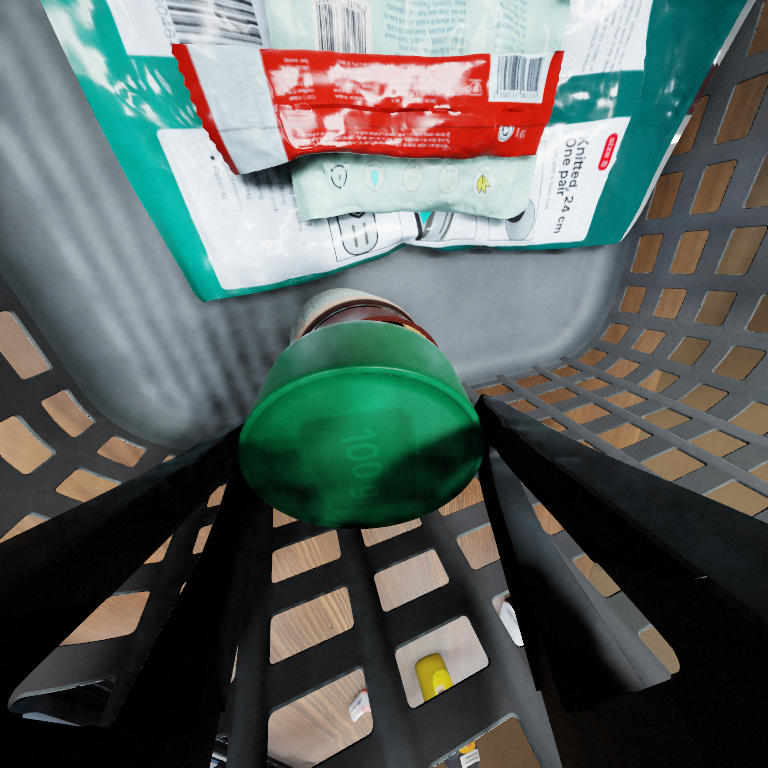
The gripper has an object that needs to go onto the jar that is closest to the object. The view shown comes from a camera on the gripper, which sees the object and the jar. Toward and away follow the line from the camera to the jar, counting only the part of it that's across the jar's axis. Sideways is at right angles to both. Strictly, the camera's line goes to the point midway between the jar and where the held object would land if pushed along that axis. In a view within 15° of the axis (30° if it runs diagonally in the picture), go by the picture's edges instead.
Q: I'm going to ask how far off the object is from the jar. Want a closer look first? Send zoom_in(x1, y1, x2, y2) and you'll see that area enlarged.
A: zoom_in(200, 210, 540, 550)
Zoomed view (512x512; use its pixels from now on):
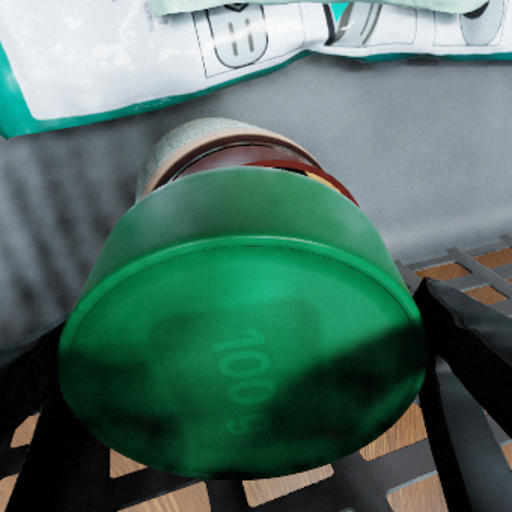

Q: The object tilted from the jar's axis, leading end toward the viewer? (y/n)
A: yes

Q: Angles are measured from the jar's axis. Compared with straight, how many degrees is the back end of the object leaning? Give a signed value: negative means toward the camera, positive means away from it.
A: +3°

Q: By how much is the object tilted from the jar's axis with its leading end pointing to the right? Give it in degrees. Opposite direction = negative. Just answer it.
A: 17

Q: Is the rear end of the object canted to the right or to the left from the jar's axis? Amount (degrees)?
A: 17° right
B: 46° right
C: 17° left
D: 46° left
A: C
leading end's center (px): [248, 303]
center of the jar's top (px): [270, 273]
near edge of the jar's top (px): [213, 175]
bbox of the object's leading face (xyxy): [96, 166, 390, 394]
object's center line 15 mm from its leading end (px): [249, 352]
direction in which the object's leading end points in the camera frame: [-0.08, -0.57, 0.82]
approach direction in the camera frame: [-0.32, -0.40, 0.86]
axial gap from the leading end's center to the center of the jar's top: 12.0 mm
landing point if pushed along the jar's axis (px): [236, 281]
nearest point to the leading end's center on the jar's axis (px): [285, 294]
